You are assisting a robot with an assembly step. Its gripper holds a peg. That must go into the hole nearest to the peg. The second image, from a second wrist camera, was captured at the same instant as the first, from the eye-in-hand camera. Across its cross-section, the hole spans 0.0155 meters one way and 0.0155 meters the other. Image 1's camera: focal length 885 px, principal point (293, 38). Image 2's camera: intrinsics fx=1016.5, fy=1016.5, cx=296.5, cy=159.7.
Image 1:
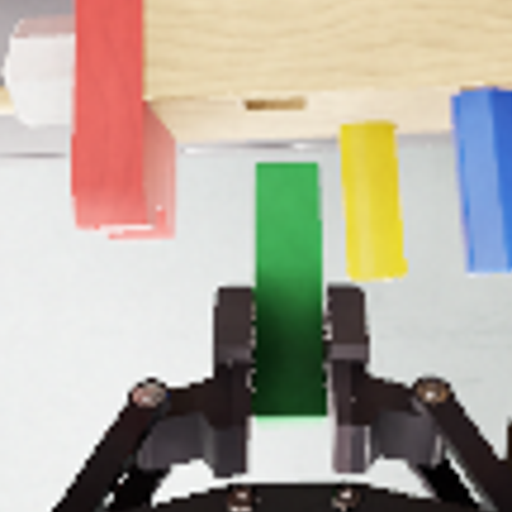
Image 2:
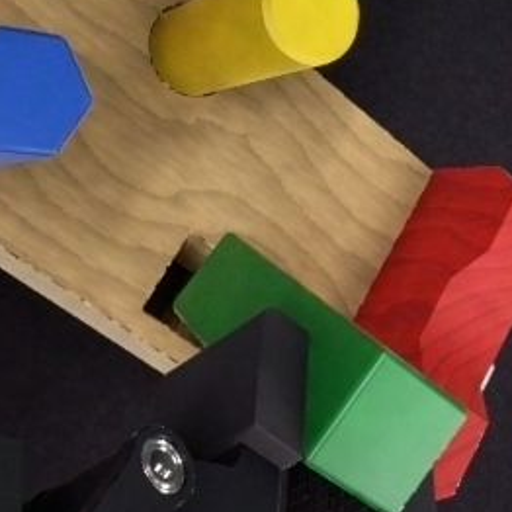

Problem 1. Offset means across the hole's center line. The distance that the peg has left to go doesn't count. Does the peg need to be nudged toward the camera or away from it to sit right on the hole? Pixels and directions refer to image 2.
Away from it

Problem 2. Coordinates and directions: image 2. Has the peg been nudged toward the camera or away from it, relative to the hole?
Toward it

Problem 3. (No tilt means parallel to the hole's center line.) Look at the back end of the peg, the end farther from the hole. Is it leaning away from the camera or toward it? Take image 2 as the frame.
Toward it

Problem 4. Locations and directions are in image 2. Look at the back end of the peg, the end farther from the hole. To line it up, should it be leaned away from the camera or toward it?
Away

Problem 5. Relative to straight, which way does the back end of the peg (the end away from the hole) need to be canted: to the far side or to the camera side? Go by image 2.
Far side

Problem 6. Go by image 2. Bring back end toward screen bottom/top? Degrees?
Toward screen top, 14°

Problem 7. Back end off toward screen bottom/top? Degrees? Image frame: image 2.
Toward screen bottom, 14°

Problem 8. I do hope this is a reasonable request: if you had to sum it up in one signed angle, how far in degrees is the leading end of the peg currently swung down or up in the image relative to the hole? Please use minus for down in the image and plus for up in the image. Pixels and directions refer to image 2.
+14°

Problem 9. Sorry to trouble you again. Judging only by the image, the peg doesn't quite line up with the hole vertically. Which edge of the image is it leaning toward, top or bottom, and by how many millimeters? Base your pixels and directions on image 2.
Top, 1.2 mm
